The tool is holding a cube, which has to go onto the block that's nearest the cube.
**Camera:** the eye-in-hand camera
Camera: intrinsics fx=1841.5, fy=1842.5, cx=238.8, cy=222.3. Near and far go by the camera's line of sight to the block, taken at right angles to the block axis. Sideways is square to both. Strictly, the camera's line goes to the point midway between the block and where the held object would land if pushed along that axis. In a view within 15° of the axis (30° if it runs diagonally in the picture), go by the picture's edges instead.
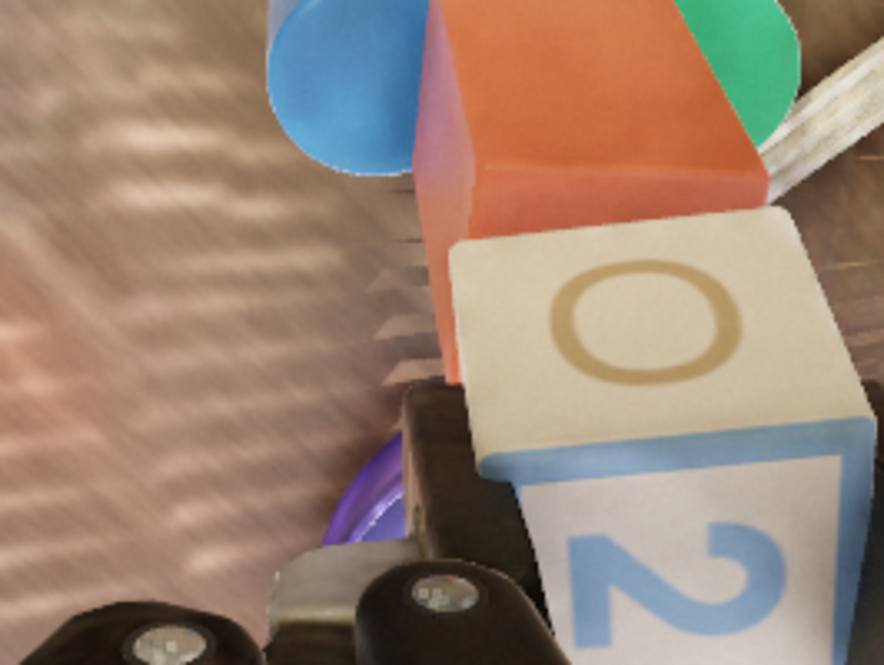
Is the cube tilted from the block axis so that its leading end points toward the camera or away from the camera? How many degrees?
Toward, 6°
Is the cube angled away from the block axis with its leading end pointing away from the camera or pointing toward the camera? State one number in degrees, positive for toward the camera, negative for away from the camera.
+6
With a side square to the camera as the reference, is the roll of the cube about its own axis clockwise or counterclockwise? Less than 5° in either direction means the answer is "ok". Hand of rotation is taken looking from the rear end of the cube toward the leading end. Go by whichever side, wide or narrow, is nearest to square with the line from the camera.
Clockwise
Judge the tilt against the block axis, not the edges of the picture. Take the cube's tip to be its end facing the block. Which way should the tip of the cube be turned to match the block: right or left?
Left
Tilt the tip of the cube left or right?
Left
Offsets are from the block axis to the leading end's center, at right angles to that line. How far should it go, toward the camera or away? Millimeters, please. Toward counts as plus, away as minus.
-2.9 mm
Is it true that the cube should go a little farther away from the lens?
Yes
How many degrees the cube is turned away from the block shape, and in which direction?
11° counterclockwise
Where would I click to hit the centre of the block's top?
(606,297)
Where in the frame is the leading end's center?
(621,350)
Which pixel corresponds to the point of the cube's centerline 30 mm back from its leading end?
(679,578)
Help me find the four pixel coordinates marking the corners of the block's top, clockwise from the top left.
(477,158), (777,173), (726,426), (447,412)
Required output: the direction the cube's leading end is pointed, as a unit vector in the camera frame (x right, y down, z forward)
[0.02, -0.56, 0.83]
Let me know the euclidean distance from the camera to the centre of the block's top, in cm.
19.2 cm
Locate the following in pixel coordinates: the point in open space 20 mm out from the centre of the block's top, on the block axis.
(640,403)
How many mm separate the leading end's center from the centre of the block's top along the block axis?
14.9 mm
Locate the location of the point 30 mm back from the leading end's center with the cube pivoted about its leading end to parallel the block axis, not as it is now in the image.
(683,545)
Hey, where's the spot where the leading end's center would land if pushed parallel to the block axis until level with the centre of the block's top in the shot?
(596,274)
